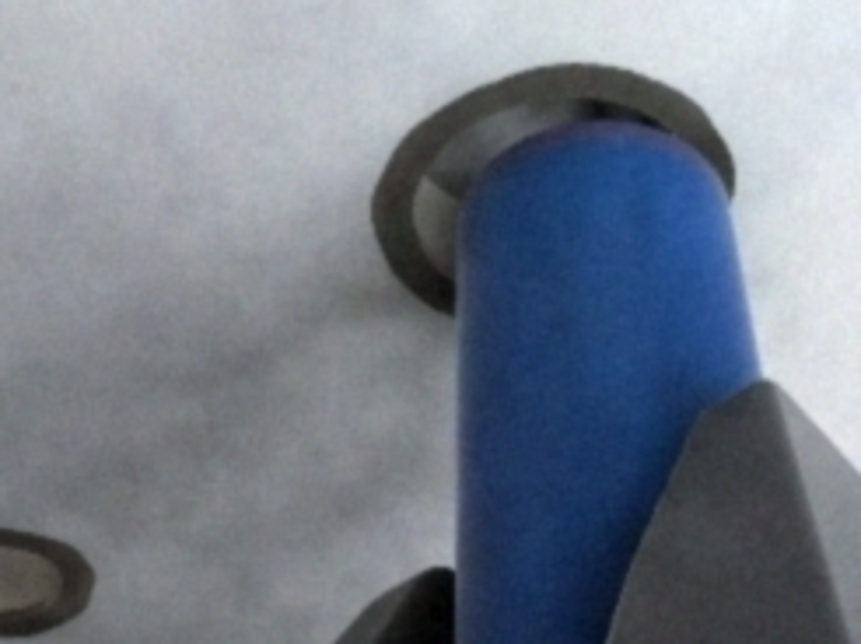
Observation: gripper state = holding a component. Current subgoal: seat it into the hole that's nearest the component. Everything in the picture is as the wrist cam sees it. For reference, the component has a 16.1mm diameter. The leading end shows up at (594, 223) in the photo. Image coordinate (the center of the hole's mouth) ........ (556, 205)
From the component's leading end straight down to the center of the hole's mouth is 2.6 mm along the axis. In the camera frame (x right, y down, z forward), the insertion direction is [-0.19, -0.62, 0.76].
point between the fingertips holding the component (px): (642, 516)
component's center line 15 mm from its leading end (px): (613, 414)
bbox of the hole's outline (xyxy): [412, 98, 695, 302]
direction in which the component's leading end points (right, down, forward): [-0.11, -0.57, 0.81]
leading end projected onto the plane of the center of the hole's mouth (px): (588, 191)
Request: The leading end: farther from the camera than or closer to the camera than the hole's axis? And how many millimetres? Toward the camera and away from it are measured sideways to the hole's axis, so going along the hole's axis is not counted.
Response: 0.6 mm closer
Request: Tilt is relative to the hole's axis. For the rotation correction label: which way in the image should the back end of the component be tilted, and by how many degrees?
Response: Right, 4°
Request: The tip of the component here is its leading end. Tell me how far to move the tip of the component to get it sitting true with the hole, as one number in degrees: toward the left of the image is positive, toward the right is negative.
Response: 4°
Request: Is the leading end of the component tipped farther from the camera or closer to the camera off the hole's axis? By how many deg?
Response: 5 degrees farther
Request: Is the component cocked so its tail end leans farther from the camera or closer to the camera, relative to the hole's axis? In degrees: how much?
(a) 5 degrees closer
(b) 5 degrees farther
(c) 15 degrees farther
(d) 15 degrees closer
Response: a
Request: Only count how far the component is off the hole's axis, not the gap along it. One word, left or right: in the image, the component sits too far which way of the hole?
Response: right
